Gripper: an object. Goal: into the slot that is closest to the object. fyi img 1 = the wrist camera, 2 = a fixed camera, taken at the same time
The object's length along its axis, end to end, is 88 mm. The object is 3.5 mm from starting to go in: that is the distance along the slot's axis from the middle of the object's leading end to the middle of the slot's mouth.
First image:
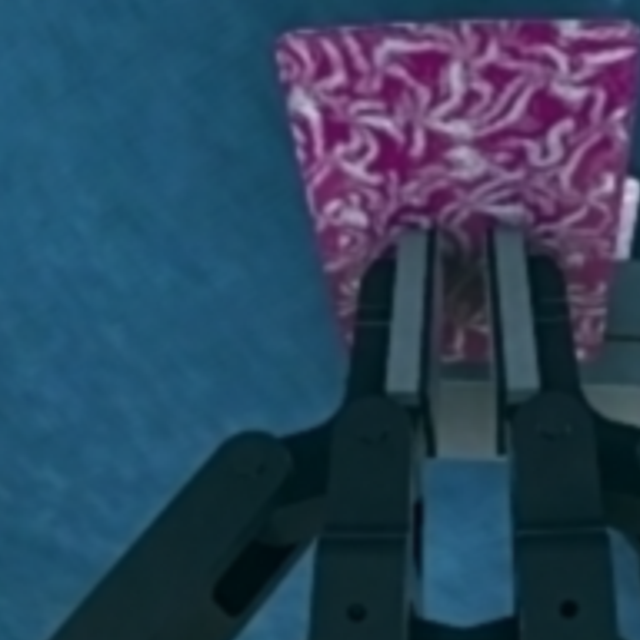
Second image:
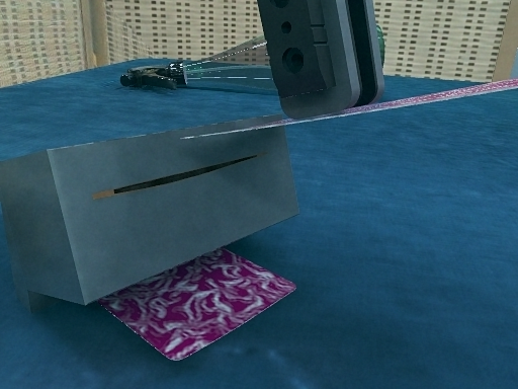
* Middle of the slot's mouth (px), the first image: (550, 335)
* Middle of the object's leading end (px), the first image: (472, 362)
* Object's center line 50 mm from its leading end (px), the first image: (465, 202)
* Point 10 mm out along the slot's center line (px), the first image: (556, 310)
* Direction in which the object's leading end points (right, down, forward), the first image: [0.04, 0.69, 0.73]
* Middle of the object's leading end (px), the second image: (238, 129)
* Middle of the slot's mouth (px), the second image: (196, 172)
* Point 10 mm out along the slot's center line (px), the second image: (217, 170)
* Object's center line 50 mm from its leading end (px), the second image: (380, 105)
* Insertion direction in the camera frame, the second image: [-0.73, 0.04, 0.68]
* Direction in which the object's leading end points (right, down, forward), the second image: [-0.78, 0.04, 0.62]
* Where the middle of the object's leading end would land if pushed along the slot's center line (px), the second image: (231, 130)
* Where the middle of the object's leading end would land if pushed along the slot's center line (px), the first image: (471, 370)
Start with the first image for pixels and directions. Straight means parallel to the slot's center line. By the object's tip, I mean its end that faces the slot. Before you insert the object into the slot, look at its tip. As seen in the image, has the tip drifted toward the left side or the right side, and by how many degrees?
The right side, 5 degrees
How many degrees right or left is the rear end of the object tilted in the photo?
5° left.
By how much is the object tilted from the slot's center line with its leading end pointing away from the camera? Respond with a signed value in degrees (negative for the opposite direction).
0
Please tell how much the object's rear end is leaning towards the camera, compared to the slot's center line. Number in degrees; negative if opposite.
0
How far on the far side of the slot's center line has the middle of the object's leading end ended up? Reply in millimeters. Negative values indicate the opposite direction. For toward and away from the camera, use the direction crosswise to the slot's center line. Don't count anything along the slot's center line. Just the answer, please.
-13.9
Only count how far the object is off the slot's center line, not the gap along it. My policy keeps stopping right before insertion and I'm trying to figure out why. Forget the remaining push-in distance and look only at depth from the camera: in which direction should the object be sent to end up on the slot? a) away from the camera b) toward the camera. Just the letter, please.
a
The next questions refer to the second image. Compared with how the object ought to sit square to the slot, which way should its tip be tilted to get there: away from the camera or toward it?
Away from the camera
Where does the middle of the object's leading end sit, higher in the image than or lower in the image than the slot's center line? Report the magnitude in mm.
Higher, 11.8 mm
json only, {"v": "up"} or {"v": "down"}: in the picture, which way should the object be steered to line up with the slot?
{"v": "down"}
